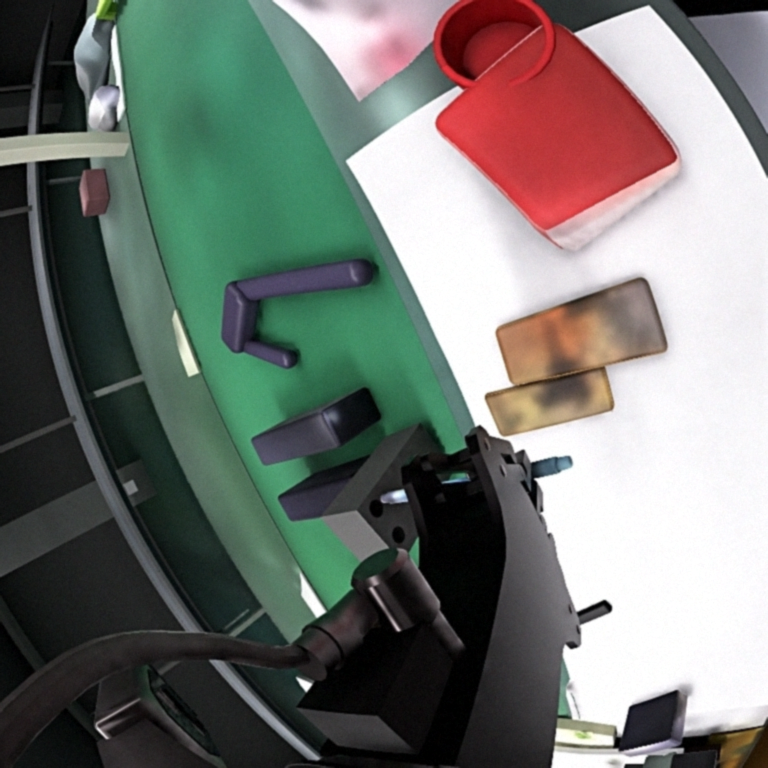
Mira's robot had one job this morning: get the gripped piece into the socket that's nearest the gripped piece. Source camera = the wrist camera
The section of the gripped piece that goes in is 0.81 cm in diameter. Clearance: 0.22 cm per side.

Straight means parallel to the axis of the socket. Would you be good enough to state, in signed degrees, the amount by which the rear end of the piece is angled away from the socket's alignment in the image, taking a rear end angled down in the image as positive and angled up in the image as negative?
+3°

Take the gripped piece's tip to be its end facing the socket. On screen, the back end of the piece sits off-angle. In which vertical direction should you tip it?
Up

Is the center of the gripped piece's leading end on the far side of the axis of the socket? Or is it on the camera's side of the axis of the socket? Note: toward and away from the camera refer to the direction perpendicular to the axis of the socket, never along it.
far side

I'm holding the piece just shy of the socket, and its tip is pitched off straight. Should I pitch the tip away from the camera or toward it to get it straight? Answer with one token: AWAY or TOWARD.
TOWARD

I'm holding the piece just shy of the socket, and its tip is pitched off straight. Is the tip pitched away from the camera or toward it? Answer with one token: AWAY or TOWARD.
AWAY
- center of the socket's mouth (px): [376, 508]
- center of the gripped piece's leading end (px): [383, 498]
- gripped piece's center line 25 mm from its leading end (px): [408, 494]
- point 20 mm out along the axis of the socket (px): [397, 504]
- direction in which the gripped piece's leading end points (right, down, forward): [-0.62, 0.32, 0.71]
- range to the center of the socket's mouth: 25.6 cm
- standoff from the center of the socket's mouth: 4 mm
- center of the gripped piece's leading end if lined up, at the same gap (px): [380, 507]
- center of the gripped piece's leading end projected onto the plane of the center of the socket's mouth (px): [379, 499]
